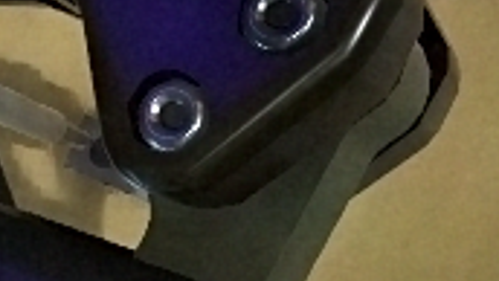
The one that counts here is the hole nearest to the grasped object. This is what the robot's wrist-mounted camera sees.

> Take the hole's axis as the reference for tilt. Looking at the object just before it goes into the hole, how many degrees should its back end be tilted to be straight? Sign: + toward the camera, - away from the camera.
+7.9°

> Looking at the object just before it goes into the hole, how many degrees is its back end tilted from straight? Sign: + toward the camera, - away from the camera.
-7.9°

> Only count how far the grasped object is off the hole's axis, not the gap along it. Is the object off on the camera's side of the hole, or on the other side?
the camera's side

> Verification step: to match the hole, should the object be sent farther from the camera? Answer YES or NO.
YES

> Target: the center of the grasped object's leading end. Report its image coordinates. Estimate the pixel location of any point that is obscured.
[90, 144]

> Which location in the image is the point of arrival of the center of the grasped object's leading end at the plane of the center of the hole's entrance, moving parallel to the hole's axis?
[111, 153]

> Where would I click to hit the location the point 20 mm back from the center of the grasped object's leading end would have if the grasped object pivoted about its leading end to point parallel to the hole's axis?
[64, 132]
